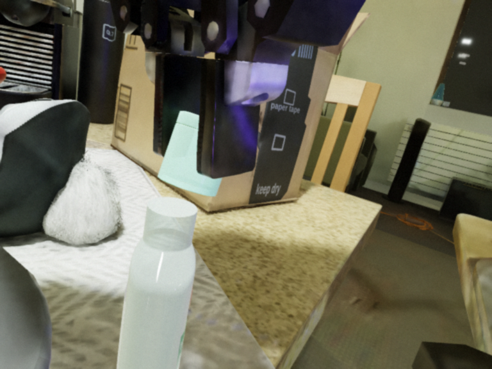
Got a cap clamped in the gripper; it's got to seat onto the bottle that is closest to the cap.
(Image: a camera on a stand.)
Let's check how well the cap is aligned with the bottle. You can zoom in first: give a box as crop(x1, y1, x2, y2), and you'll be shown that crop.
crop(120, 140, 230, 250)
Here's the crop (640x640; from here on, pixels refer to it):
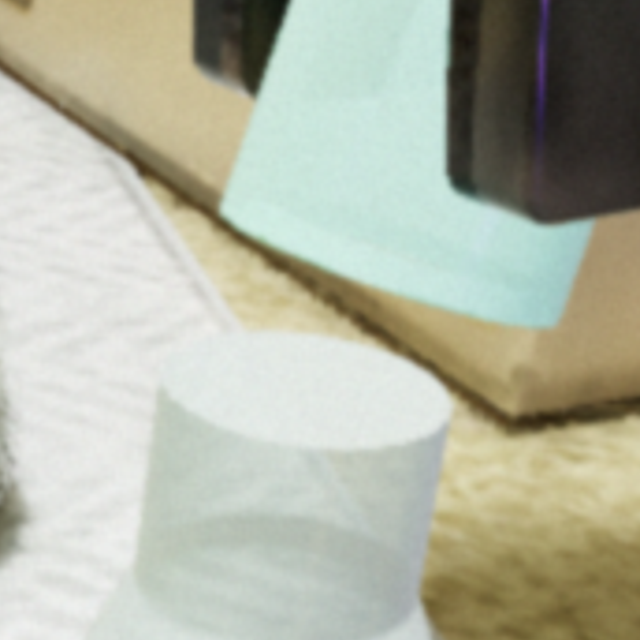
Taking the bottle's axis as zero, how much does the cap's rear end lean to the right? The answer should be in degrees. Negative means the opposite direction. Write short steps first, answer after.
Leading end at (390, 270)
10 mm back along its center line: (441, 121)
If it were straight, that would be at (414, 119)
The difference has a component of 28.1 px to the right
At about 16.09 px/mm, that's 28.1 / 16.09 = 1.7 mm
Its rear end leans asin(1.7 / 10) = 10° that way, so its leading end points to the left
So: +10
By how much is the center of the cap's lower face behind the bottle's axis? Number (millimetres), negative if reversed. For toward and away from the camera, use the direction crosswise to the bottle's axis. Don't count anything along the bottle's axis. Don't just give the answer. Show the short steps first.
Leading end at (390, 270), bottle at (308, 386)
Gap along the axis ≈ 5.4 mm
Pushed straight on, it lands at (377, 348)
Its miss has a component of 47.3 px away from the viewer
Scale that way ≈ 6.03 px/mm
Offset = 47.3 / 6.03 = 7.8 mm
So: +7.8
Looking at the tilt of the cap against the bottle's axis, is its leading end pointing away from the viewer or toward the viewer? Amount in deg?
12 degrees toward
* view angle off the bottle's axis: 67 degrees
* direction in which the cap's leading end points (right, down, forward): [-0.34, 0.94, 0.06]
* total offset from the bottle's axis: 8.7 mm
